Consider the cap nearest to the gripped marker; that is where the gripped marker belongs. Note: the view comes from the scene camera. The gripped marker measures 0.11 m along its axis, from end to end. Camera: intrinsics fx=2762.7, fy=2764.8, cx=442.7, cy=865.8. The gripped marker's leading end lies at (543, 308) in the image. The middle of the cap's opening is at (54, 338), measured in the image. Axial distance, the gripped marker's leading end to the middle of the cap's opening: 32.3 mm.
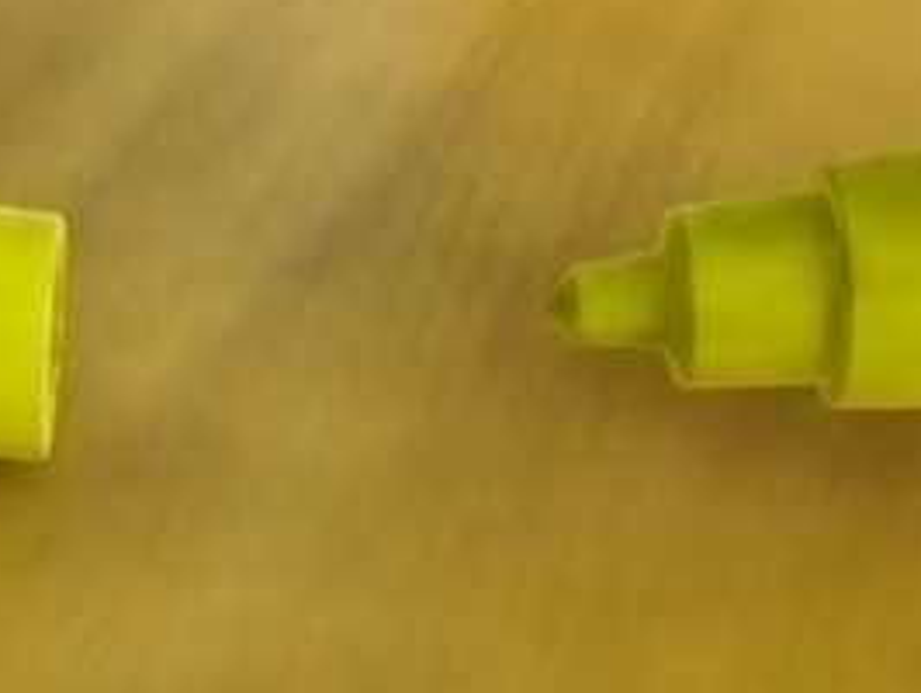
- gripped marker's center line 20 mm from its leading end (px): (835, 285)
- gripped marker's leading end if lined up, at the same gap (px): (538, 385)
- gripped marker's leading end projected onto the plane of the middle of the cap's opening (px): (61, 260)
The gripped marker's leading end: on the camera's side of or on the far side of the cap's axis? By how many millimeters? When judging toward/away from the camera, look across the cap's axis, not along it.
Hard to tell from this view: probably between 1 mm to the camera's side and 17 mm to the far side. I'd look again from closer, or from another side.
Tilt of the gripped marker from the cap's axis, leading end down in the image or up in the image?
down
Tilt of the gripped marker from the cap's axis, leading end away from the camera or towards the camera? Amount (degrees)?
0°
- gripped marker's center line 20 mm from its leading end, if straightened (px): (833, 337)
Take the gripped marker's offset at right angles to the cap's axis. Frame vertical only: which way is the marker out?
Toward the top
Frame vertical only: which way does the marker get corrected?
Toward the bottom
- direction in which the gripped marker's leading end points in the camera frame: [-0.99, 0.09, -0.06]
